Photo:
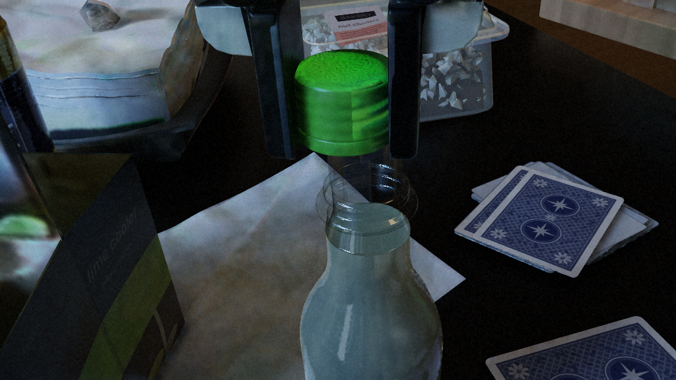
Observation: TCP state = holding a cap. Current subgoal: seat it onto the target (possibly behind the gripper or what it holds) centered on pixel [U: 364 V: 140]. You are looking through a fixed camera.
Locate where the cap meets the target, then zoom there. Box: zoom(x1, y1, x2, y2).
zoom(260, 60, 440, 240)
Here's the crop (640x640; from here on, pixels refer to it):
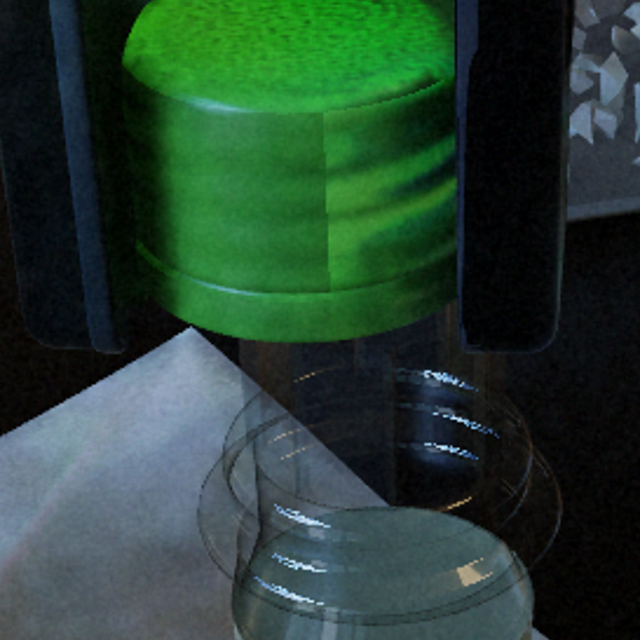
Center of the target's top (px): (370, 284)
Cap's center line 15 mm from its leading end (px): (301, 60)
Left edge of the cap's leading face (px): (132, 260)
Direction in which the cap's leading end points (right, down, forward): [0.05, 0.82, 0.57]
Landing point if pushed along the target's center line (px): (313, 319)
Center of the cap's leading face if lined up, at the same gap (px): (368, 218)
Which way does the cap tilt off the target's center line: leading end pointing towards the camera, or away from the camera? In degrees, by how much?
Towards, 1 deg
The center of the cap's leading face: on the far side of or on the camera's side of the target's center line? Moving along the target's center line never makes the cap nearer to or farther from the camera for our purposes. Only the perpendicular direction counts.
Camera's side
